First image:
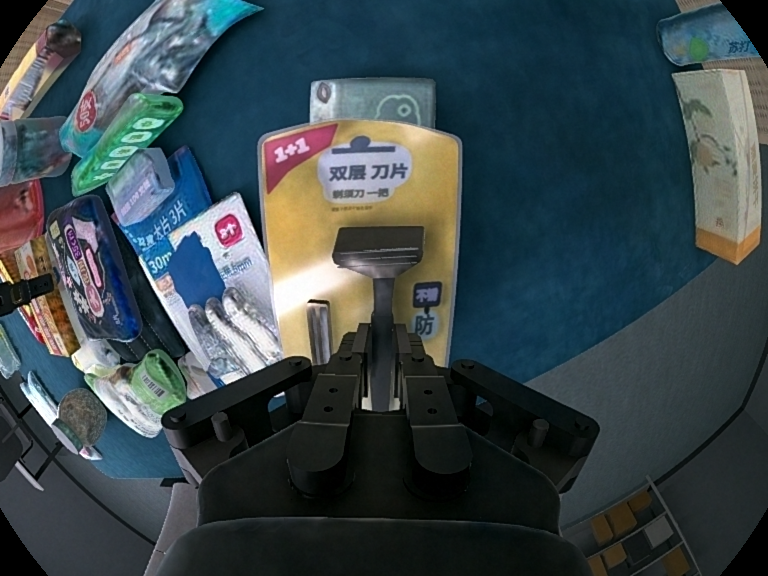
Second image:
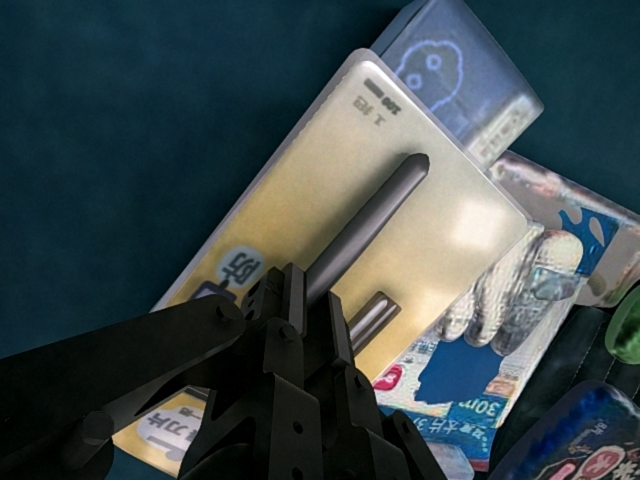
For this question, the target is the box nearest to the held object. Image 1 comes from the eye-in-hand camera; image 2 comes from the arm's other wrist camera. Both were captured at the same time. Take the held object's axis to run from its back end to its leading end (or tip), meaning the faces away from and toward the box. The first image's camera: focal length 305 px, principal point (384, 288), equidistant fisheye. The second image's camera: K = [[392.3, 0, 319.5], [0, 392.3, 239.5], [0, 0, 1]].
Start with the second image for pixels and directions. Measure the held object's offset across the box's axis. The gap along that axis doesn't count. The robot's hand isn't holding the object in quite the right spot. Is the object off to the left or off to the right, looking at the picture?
It's off to the left.
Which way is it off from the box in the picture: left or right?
Left
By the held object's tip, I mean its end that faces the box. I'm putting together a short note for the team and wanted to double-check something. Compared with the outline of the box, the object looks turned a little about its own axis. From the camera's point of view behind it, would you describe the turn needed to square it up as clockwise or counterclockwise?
Clockwise
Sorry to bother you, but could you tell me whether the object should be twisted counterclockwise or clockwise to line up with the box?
Clockwise
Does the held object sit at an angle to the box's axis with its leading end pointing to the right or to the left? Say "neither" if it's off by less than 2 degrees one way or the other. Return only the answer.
neither
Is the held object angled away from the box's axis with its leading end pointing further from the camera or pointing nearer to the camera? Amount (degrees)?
1 degree nearer
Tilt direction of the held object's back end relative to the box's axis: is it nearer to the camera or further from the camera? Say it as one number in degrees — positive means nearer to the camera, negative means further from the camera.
-1
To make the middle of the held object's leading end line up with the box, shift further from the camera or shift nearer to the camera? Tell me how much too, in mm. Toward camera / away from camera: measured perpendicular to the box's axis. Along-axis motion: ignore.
5.7 mm nearer
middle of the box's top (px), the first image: (366, 293)
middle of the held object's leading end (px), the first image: (362, 310)
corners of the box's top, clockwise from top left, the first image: (307, 77), (437, 79), (409, 433), (324, 430)
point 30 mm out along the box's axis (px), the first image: (364, 313)
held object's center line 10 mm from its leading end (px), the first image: (361, 319)
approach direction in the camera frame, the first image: [-0.01, -0.38, 0.92]
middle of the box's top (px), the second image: (298, 267)
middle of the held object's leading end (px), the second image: (293, 324)
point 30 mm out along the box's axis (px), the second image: (304, 295)
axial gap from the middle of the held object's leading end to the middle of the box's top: 42.1 mm
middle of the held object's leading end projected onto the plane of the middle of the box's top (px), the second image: (288, 279)
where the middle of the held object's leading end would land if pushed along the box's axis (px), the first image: (366, 281)
